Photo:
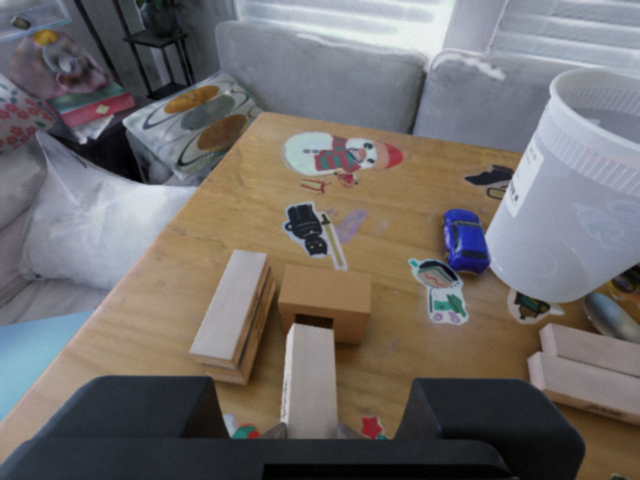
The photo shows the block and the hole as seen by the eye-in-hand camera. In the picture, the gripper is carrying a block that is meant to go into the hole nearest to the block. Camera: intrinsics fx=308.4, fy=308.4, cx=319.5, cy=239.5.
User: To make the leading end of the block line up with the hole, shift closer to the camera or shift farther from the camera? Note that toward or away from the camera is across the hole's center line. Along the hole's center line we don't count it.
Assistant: Farther
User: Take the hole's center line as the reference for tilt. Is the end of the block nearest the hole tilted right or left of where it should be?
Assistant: left
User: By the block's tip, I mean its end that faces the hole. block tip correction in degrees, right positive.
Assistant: 7.2
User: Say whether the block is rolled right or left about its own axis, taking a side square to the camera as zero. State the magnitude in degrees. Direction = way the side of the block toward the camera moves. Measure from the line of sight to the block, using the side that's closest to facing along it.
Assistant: Right, 17.3°
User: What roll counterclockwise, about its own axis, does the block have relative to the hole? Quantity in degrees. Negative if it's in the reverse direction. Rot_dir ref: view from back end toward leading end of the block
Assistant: -17.6
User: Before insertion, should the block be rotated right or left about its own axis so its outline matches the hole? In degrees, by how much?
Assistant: Left, 17.6°
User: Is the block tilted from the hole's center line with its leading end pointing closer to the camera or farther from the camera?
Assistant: Farther
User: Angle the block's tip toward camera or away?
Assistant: toward
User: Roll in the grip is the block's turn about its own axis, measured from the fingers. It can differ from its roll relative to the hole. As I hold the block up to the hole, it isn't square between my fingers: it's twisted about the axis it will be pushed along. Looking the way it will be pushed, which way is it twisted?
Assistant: Clockwise
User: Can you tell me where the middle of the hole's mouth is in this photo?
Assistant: x=313, y=321
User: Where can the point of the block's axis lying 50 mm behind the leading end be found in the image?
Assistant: x=308, y=428
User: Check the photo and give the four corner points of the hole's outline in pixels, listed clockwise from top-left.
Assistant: x=293, y=313, x=333, y=318, x=332, y=329, x=294, y=324
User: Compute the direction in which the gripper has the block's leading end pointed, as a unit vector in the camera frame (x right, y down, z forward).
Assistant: [-0.01, -0.69, 0.72]
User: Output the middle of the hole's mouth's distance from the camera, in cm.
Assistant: 20.9 cm
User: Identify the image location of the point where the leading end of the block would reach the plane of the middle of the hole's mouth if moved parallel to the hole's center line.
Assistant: x=313, y=310
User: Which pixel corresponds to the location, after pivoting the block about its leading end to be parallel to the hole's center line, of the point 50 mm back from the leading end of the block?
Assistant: x=294, y=429
